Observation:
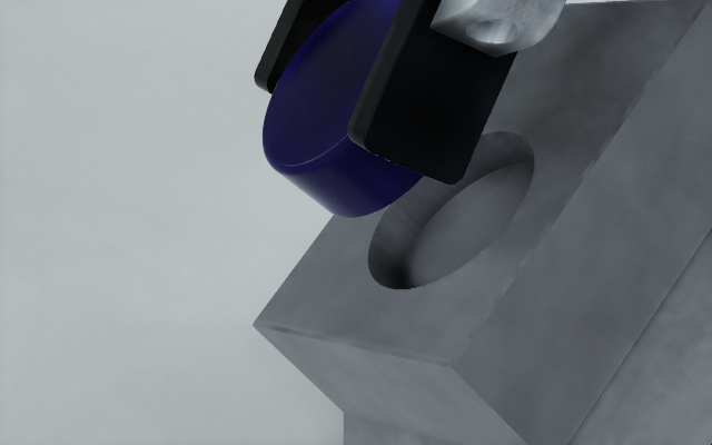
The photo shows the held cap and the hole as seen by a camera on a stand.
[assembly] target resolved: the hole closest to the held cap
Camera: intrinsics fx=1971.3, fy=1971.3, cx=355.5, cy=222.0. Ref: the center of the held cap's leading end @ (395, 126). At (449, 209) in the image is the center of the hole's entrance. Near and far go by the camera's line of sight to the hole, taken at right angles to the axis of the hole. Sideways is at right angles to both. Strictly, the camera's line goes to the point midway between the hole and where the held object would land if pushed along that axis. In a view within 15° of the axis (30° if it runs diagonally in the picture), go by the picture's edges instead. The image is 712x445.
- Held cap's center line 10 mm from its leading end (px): (356, 96)
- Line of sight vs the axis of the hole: 62°
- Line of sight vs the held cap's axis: 62°
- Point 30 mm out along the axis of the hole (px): (356, 111)
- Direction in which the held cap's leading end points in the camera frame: [0.72, 0.51, 0.48]
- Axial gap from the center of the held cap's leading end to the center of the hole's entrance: 33.2 mm
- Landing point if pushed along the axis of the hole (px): (502, 240)
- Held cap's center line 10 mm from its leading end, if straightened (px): (361, 89)

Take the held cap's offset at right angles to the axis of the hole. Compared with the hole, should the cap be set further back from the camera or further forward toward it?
Further back

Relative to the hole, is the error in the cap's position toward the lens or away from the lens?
Toward the lens

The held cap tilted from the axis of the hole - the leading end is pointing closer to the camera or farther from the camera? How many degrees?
3° farther

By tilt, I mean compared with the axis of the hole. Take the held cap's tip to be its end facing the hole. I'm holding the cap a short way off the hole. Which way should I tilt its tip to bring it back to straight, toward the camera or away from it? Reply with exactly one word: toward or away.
toward

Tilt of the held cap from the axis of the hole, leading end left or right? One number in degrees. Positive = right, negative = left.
9
